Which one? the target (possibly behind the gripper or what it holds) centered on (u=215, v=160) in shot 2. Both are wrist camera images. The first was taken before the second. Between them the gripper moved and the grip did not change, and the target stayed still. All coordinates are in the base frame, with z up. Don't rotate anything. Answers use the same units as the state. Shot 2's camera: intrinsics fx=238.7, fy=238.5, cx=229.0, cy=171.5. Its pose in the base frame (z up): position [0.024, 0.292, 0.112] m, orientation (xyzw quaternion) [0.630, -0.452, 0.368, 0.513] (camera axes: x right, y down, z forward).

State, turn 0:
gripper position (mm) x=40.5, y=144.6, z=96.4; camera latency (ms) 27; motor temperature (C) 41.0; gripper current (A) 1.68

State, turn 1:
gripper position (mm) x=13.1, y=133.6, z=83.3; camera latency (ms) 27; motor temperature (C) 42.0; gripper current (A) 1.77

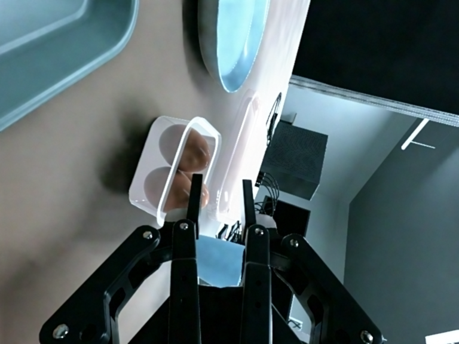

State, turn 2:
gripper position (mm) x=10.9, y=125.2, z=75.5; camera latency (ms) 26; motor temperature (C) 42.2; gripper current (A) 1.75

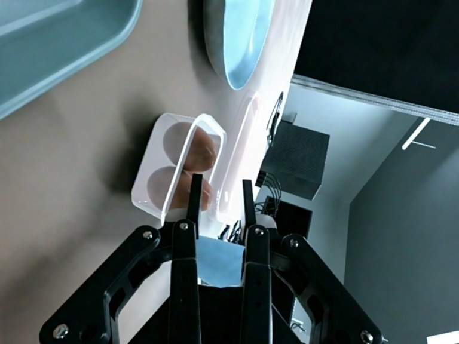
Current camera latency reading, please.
26 ms
